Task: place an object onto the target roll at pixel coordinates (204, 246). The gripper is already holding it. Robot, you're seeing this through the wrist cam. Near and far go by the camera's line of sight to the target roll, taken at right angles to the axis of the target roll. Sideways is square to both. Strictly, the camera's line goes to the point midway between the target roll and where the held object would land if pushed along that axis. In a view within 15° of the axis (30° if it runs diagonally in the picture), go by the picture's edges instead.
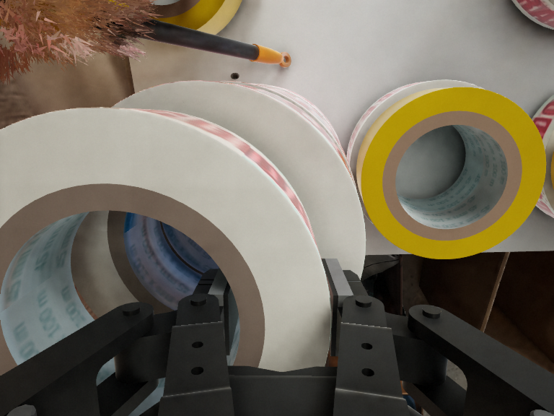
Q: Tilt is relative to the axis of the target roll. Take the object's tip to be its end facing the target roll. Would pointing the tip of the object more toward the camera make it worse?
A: No
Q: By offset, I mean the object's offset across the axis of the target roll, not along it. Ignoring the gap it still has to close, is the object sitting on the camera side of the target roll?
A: No
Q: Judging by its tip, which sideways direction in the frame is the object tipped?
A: Left
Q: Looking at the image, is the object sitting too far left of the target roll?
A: Yes
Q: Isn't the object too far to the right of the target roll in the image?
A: No
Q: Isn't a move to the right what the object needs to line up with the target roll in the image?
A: Yes
